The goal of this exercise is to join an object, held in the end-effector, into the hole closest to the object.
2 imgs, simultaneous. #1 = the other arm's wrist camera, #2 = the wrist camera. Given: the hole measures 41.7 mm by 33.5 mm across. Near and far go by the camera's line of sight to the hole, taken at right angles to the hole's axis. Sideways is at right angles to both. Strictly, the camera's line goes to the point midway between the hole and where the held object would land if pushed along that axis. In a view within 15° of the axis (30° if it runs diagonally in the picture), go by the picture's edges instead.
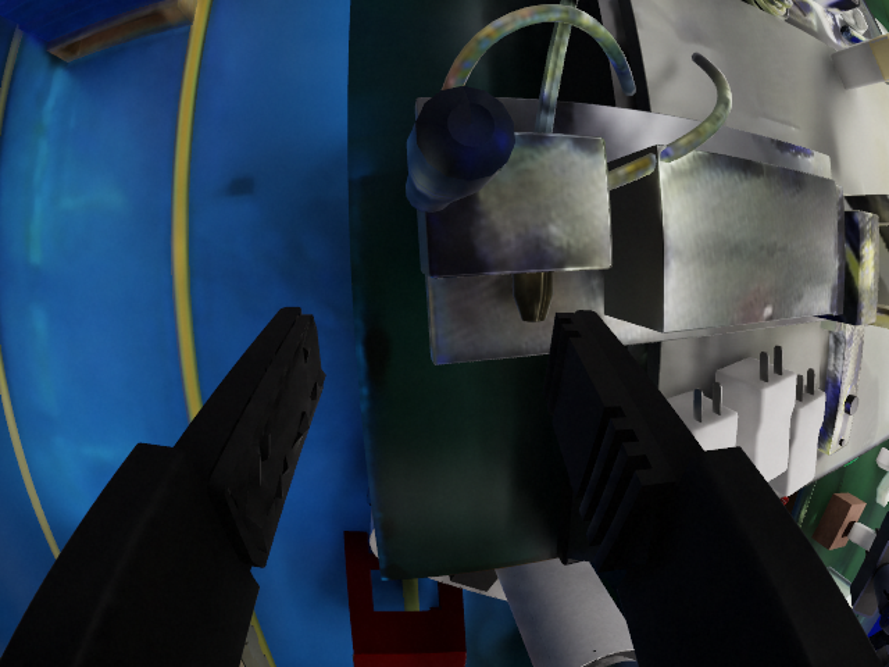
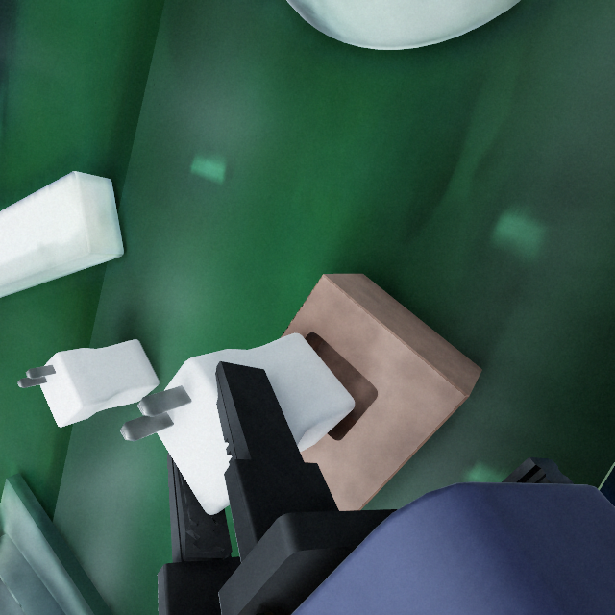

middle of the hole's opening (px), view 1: (848, 529)
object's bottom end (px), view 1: (853, 530)
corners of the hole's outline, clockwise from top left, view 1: (848, 521), (856, 520), (848, 536), (840, 538)
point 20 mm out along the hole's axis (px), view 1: (855, 534)
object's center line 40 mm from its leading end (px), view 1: (868, 539)
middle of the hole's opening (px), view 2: (324, 386)
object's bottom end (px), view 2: (305, 387)
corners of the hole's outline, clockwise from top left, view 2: (311, 328), (381, 392), (337, 444), (275, 380)
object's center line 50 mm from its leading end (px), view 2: (226, 424)
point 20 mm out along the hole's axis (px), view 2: (303, 398)
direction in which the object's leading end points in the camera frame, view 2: [0.53, -0.08, 0.85]
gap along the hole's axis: 9.4 mm
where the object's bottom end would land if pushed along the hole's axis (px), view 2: (315, 382)
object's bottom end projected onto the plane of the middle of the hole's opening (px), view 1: (850, 528)
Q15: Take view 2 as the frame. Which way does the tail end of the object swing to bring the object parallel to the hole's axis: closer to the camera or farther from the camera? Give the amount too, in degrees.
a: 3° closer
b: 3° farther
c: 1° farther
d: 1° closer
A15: a
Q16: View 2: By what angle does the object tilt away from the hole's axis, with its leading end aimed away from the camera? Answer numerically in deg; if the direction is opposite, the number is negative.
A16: -3
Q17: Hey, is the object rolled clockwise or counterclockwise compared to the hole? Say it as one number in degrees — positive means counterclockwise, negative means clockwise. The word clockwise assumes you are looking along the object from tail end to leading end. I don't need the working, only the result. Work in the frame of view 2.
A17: -7
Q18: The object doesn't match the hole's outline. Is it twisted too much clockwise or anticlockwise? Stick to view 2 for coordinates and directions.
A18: clockwise
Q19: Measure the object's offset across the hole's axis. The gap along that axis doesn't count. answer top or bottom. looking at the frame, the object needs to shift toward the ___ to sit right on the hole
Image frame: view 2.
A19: bottom
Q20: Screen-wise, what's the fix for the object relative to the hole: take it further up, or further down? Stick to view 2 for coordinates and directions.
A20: Take it further down on the screen.
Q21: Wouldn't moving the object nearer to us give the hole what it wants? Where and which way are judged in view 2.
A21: Yes
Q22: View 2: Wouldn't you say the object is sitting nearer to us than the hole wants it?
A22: No
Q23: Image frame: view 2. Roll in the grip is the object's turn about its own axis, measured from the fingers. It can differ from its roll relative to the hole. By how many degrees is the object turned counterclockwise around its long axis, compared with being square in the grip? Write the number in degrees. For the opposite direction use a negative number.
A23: -8
